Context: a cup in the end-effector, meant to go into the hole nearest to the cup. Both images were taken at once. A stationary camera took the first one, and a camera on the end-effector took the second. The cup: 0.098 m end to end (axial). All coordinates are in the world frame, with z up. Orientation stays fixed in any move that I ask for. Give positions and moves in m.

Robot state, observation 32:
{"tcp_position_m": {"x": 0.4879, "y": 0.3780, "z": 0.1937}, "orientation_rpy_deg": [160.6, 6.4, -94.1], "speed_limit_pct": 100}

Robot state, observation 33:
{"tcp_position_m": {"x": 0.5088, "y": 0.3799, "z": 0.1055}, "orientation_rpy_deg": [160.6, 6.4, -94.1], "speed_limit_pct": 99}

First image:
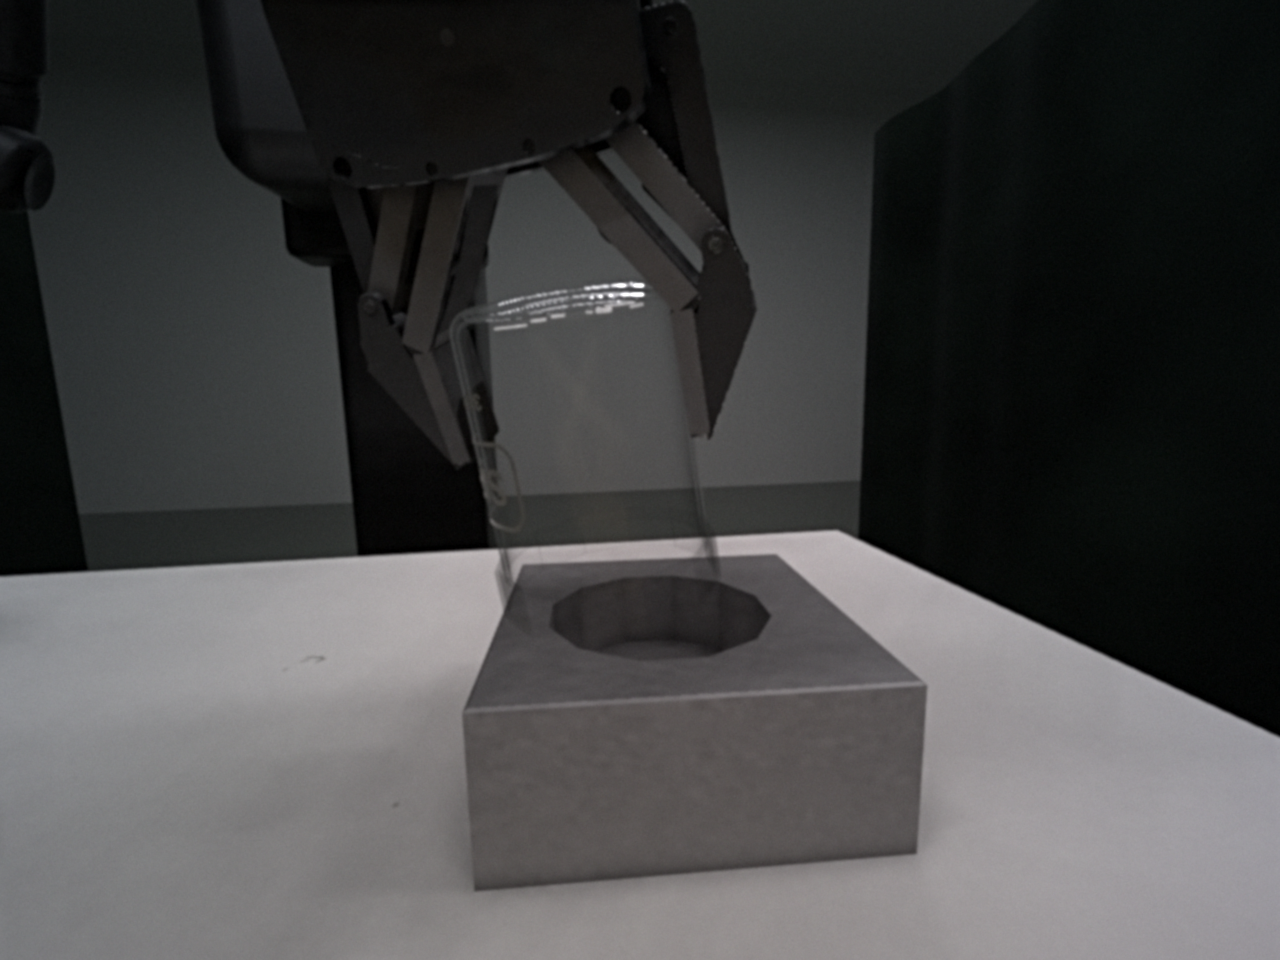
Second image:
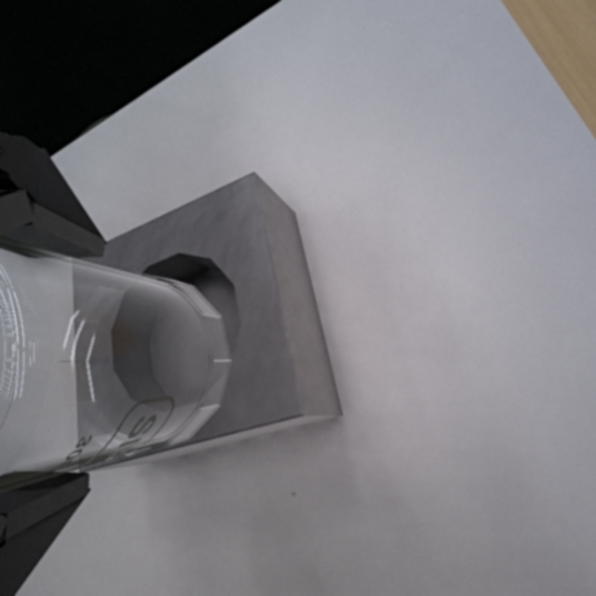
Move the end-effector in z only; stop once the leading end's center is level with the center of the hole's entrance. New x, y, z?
{"x": 0.5088, "y": 0.3799, "z": 0.0971}
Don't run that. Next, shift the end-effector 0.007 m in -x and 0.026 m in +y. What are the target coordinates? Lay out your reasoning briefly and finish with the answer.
Now at {"x": 0.5088, "y": 0.3799, "z": 0.1055}
Move by {"x": -0.0070, "y": 0.0260, "z": 0.0000}
x: 0.5088 - 0.0070 = 0.5018
y: 0.3799 + 0.0260 = 0.4059
z: 0.1055 + 0.0000 = 0.1055
Final answer: {"x": 0.5018, "y": 0.4059, "z": 0.1055}
